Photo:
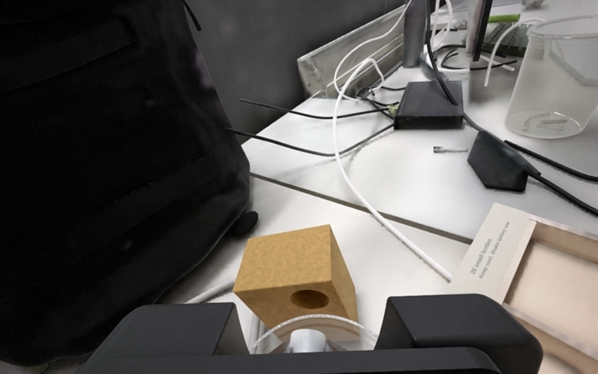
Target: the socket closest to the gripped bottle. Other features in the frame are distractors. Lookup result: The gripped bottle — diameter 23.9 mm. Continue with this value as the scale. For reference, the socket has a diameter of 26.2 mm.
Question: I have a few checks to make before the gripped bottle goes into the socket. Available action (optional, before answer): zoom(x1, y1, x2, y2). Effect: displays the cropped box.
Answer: zoom(260, 260, 360, 360)
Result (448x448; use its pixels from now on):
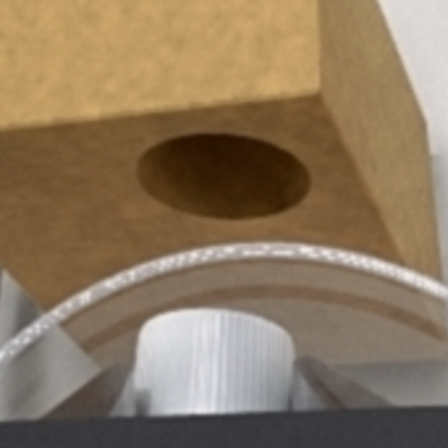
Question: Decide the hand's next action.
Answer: Shift the gripped bottle 1.8 mm to the near side. Then push it straight in.
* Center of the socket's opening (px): (222, 178)
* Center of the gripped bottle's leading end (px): (216, 337)
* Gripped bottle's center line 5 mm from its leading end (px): (214, 379)
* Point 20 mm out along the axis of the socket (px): (216, 324)
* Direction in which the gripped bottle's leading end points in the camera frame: [0.07, -0.63, 0.77]
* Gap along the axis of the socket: 20.9 mm
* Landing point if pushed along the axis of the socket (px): (223, 184)
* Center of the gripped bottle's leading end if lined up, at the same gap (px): (215, 332)
